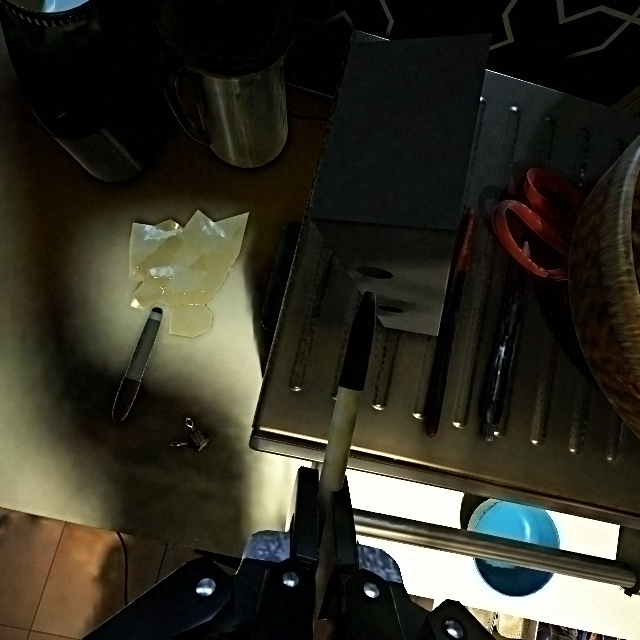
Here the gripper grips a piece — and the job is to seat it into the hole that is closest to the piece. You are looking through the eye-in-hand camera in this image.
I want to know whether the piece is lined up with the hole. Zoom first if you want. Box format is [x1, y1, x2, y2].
[310, 250, 440, 380]
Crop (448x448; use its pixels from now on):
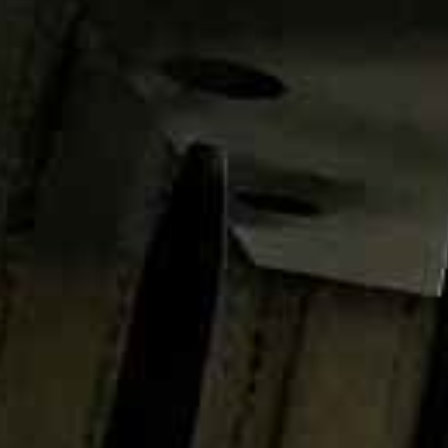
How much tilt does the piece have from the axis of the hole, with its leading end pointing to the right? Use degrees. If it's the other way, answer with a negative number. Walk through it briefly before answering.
Leading end at (207, 146)
30 mm back along its center line: (148, 437)
If it were straight, that would be at (148, 437)
The difference has a component of 0.1 px to the left
At about 10.16 px/mm, that's 0.1 / 10.16 = 0.0 mm
Its back end leans asin(0.0 / 30) = 0° that way
=> 0
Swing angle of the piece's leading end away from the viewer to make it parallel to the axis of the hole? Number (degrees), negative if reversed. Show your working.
If it were straight, the piece would be seen about 77° from end-on
It's seen about 79° from end-on
Its back end leans 79 - 77 = 2° away from the viewer, so its leading end points toward the viewer
=> +2
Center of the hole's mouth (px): (221, 79)
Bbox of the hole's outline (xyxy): [157, 56, 285, 99]
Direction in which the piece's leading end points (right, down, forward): [0.21, -0.97, 0.10]
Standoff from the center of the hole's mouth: 6.7 mm
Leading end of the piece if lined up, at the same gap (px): (208, 142)
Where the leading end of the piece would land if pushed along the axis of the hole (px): (220, 83)
